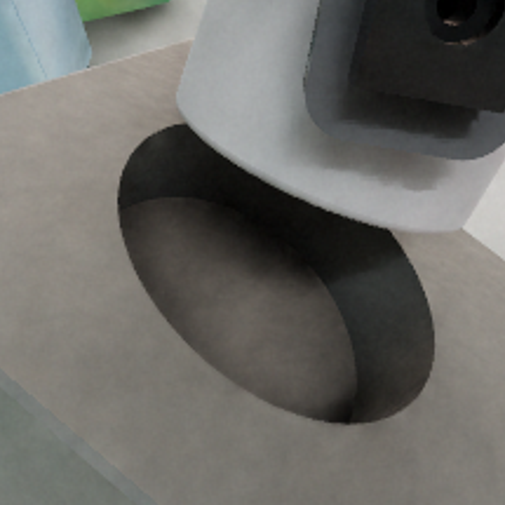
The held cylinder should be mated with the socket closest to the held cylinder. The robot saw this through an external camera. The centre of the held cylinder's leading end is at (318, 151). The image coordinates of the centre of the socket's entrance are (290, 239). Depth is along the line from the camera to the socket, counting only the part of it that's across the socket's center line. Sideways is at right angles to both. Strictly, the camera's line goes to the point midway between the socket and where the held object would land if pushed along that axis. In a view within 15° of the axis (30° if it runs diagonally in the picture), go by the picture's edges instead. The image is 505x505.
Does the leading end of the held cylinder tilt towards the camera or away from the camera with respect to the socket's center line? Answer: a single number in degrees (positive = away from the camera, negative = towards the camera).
-9
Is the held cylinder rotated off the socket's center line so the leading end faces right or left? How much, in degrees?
13° right
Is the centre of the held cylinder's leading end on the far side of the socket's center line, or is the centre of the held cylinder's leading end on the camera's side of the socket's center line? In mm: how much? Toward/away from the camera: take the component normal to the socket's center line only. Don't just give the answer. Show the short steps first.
Leading end at (318, 151), socket at (290, 239)
Gap along the axis ≈ 9.9 mm
Pushed straight in, it lands at (289, 188)
Its miss has a component of 39.1 px away from the camera
Scale that way ≈ 3.04 px/mm
Offset = 39.1 / 3.04 = 12.9 mm
Answer: 12.9 mm to the far side
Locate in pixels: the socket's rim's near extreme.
(203, 359)
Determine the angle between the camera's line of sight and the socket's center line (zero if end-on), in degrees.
55
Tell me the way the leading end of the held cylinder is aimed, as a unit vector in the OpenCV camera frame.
[-0.36, 0.87, 0.35]
